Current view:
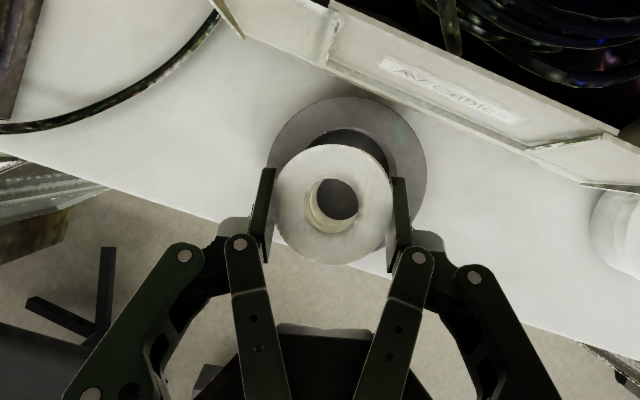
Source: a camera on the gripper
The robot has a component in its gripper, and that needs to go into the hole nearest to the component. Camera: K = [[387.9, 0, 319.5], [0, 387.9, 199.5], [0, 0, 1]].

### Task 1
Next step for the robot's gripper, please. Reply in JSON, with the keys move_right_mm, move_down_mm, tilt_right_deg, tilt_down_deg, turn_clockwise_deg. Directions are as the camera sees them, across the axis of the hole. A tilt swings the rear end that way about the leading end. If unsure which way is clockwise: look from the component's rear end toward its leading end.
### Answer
{"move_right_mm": 4.7, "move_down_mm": -8.8, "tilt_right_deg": 12, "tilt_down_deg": 0, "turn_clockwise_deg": 0}
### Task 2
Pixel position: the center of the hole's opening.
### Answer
[347, 178]
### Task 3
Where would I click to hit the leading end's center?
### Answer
[339, 197]
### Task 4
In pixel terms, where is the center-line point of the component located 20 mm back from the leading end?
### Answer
[334, 202]
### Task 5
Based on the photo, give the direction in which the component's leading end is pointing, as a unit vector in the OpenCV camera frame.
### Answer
[0.16, -0.12, 0.98]
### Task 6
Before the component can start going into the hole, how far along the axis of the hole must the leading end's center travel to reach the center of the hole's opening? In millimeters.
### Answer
Unclear when looking along the axis: roughly 0 to 12 mm. A look from the side would settle it.
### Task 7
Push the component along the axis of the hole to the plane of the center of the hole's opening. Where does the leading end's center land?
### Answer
[337, 195]
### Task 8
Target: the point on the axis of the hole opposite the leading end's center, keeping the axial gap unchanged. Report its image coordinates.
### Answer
[349, 179]
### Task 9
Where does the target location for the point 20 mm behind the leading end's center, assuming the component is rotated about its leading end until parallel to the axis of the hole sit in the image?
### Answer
[343, 202]
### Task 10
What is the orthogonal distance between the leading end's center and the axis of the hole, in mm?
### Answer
10
